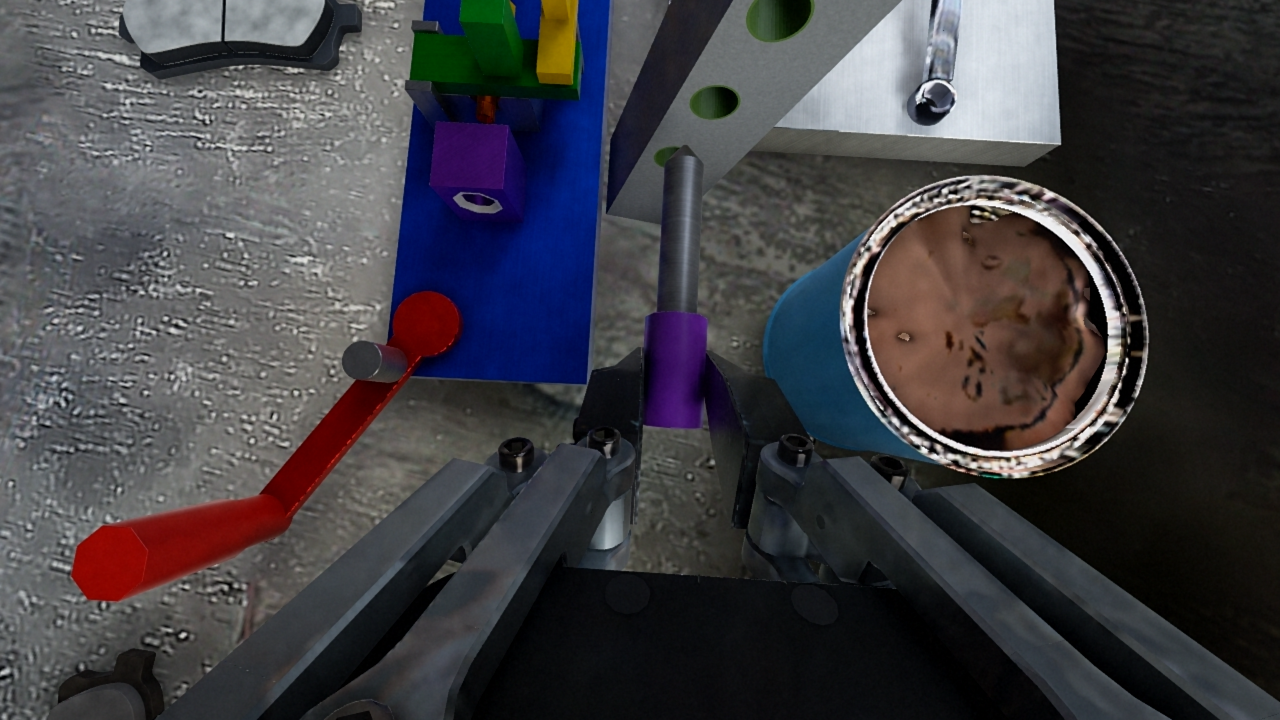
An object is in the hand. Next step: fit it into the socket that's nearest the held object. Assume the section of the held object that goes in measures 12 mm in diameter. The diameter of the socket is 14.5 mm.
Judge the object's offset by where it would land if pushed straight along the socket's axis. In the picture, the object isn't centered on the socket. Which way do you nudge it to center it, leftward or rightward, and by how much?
Rightward, 8.6 mm
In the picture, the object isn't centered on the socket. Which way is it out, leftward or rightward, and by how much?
Leftward, 8.6 mm
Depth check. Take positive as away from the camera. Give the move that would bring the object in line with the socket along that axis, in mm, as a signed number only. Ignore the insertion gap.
+4.3
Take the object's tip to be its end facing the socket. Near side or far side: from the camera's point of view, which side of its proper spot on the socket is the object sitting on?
Near side
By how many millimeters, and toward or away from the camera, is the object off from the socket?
4.3 mm toward the camera.
